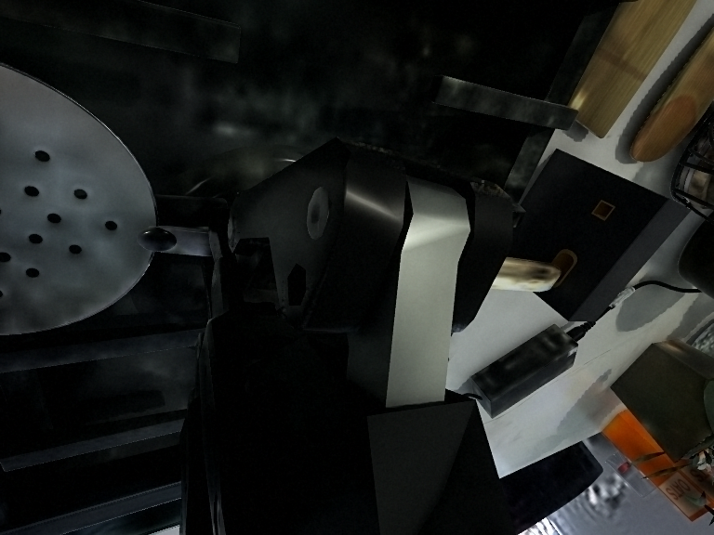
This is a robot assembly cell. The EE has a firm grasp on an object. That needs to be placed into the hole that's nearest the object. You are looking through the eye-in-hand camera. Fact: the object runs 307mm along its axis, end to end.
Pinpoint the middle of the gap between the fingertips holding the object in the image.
(236, 239)
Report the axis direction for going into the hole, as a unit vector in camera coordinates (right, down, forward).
[0.82, 0.08, 0.57]
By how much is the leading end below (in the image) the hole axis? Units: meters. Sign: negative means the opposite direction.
+0.0067
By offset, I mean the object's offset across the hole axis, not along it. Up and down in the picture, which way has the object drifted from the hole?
Down
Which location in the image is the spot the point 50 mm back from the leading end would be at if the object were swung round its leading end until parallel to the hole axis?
(504, 272)
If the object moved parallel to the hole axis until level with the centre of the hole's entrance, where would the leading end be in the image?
(553, 278)
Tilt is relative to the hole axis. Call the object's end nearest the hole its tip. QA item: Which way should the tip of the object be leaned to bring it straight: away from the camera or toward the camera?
The tip should be leaned 4° away from the camera.
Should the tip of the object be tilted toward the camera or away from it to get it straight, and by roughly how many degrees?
Away from the camera, 4°
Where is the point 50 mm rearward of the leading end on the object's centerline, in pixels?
(499, 272)
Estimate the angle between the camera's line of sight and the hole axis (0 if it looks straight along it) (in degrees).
28 degrees
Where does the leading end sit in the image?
(552, 278)
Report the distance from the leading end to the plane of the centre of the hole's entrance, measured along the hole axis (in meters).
0.0010 m
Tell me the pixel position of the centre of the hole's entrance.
(559, 268)
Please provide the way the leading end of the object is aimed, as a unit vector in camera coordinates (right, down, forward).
[0.86, 0.08, 0.51]
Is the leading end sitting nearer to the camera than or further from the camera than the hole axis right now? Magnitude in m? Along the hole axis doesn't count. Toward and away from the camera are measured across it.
Further, 0.0025 m
